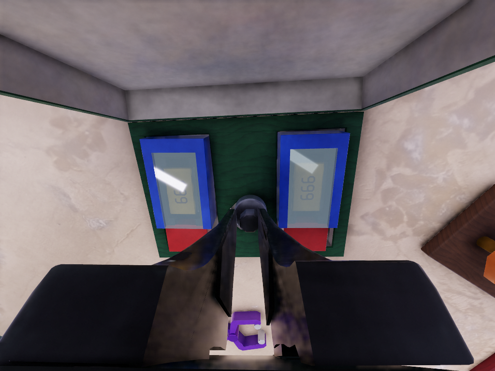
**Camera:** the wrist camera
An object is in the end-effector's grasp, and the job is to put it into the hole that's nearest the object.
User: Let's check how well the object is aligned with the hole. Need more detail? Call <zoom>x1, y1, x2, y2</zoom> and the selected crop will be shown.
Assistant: <zoom>200, 150, 300, 250</zoom>
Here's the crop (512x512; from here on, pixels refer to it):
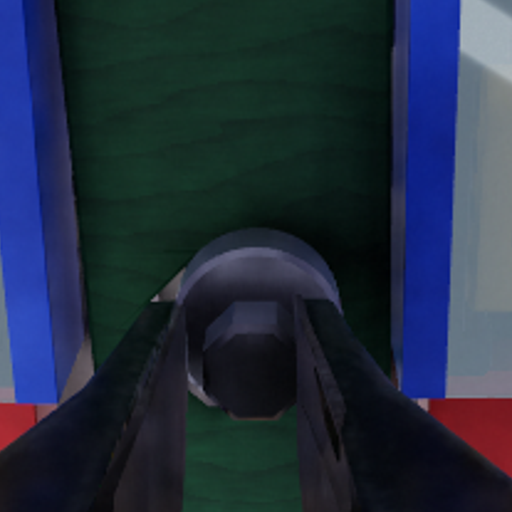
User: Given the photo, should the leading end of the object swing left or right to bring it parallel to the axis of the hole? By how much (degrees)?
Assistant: 0°
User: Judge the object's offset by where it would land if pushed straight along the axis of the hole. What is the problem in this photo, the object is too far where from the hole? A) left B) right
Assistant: B
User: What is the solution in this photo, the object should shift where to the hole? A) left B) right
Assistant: A
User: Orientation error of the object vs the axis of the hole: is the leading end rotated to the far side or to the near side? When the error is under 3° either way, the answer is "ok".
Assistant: far side
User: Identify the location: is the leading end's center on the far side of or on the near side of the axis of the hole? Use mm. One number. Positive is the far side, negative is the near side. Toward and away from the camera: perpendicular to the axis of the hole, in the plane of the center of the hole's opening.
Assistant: -8
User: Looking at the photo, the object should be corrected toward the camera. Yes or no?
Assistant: No
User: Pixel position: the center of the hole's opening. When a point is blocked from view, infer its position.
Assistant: [238, 334]
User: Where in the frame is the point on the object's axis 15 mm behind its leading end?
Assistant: [256, 339]
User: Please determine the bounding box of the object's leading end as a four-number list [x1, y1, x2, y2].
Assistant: [177, 226, 339, 379]
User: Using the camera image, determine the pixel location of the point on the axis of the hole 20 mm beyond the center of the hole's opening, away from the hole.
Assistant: [231, 398]
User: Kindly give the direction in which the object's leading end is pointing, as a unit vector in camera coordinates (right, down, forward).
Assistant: [0.03, -0.22, 0.97]
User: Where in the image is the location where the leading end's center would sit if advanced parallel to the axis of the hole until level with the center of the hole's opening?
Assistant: [259, 290]
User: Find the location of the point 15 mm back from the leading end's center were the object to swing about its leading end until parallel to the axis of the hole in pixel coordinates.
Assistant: [254, 350]
